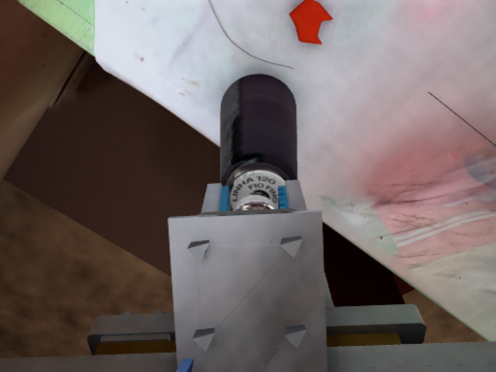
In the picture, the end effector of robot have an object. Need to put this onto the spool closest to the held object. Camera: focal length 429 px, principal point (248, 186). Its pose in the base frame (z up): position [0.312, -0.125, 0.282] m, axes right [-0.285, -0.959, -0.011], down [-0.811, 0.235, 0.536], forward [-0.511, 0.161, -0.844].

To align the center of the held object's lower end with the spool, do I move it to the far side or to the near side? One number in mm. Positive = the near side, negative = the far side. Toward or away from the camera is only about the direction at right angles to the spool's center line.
0.4
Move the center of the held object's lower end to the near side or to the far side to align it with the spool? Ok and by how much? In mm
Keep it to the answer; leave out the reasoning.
0.4 mm to the near side
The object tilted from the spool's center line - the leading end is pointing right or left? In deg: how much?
1° right
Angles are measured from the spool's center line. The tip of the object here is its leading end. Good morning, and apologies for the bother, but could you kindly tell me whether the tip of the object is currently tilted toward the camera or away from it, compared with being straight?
Away
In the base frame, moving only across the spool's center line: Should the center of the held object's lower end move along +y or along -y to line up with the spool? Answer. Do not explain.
-y
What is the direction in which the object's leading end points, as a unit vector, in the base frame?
[-0.23, 0.05, -0.97]
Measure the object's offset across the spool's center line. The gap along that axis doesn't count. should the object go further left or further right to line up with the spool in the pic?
further right
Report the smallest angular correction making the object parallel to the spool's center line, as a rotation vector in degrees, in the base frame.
[-3, -13, 0]
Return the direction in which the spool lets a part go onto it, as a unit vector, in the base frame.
[0.00, 0.00, -1.00]
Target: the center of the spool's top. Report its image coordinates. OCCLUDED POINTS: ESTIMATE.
(258, 199)
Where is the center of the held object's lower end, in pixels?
(255, 216)
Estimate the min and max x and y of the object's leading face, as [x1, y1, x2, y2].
[231, 194, 279, 238]
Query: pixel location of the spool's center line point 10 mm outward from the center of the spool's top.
(259, 211)
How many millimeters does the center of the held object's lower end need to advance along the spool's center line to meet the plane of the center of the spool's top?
13.0 mm
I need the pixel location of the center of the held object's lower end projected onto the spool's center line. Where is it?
(259, 215)
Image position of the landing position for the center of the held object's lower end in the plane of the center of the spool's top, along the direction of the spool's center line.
(255, 200)
